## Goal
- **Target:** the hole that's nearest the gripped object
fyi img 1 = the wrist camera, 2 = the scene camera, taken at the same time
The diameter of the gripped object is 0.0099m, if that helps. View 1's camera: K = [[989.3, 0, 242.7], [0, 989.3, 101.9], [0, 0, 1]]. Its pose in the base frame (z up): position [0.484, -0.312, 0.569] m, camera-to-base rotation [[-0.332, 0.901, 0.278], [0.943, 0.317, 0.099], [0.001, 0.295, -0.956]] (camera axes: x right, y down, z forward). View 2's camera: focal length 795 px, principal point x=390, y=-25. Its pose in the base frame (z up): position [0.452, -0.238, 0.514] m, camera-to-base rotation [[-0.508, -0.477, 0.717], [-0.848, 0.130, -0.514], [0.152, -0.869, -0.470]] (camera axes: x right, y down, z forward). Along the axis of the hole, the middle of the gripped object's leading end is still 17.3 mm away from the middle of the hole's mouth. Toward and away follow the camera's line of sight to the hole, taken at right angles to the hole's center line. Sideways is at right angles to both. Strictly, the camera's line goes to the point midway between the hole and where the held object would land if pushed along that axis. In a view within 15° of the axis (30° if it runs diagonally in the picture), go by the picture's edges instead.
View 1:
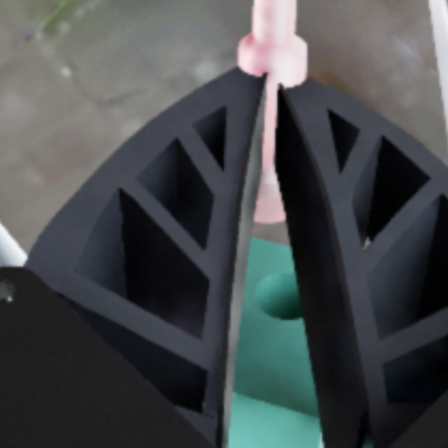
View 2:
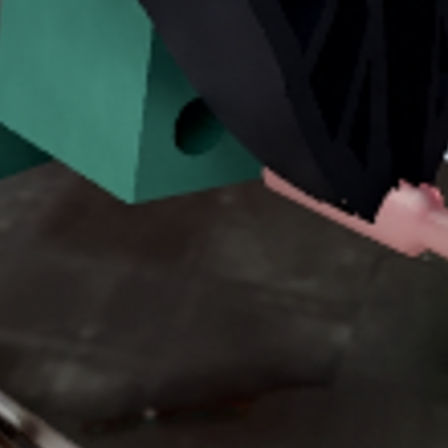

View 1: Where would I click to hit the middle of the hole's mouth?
x=286, y=295
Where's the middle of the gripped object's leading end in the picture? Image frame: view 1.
x=266, y=202
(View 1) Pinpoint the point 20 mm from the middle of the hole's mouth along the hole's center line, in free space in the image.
x=295, y=204
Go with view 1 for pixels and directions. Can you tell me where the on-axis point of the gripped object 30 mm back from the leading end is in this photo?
x=273, y=40
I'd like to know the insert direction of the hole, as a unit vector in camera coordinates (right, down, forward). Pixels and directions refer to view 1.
[-0.05, 0.83, 0.56]
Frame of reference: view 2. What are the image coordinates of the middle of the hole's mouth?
x=200, y=125
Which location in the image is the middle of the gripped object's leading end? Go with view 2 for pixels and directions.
x=286, y=161
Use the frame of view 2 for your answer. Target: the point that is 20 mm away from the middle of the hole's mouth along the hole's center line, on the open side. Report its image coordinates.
x=274, y=159
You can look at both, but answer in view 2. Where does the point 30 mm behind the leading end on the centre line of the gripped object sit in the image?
x=428, y=225
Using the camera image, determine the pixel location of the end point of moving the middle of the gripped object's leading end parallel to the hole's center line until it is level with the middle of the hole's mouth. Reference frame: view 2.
x=223, y=132
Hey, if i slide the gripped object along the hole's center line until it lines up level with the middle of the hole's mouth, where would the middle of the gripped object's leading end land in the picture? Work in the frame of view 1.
x=260, y=280
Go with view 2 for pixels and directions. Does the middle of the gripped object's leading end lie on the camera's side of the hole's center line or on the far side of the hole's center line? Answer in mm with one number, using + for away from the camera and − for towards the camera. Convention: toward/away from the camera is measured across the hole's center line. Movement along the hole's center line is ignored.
5.5
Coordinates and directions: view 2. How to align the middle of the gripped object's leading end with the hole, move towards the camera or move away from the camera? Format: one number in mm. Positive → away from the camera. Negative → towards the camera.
-5.5
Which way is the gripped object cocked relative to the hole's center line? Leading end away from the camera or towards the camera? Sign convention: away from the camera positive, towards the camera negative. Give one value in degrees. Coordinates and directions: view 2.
-2
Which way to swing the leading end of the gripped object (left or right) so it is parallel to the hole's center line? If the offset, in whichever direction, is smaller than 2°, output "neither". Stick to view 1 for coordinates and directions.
neither
